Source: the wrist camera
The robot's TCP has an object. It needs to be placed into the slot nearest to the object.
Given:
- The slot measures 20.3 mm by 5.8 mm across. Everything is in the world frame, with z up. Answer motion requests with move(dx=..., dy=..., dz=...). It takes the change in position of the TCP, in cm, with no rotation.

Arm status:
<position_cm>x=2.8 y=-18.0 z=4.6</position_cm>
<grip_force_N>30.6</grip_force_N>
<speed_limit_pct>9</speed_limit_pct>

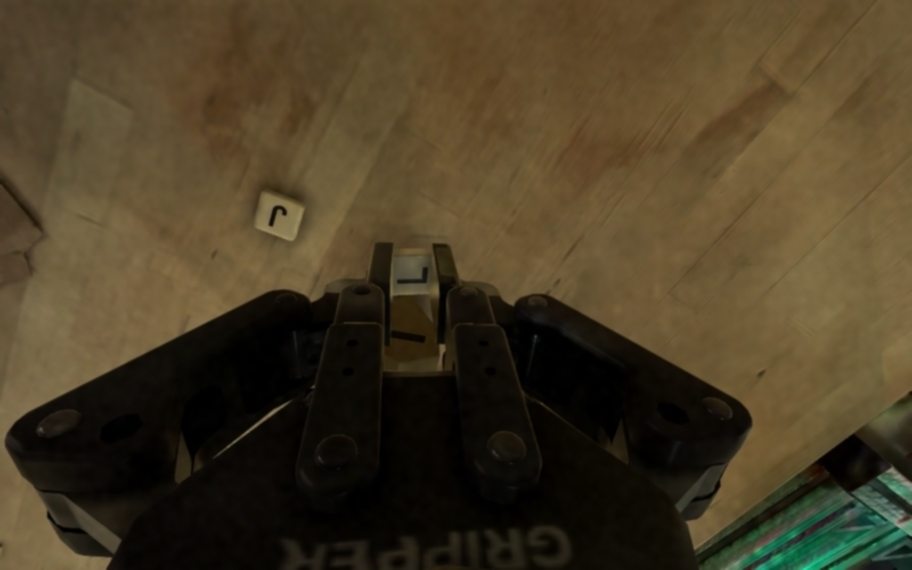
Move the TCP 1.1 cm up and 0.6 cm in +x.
move(dx=0.6, dy=0.0, dz=1.1)
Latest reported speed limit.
9%
